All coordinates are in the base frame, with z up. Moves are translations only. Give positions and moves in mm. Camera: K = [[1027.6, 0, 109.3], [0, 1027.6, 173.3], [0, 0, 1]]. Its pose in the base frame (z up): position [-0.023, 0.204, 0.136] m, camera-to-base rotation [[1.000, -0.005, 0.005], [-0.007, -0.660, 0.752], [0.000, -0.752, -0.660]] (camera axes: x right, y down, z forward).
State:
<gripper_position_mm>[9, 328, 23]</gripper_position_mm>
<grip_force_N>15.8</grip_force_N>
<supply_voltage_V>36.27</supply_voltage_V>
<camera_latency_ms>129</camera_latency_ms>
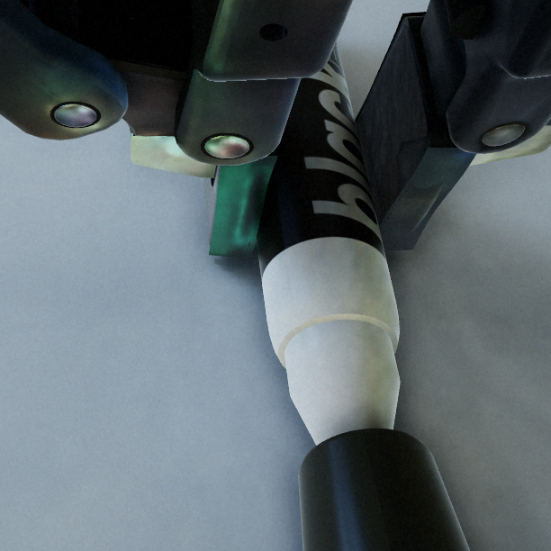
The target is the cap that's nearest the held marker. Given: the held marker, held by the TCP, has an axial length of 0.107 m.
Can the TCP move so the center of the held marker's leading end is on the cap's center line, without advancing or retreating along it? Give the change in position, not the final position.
[0, 0, 2]
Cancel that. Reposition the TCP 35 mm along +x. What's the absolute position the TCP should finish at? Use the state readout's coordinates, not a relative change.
[44, 328, 23]
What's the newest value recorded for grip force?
15.8 N
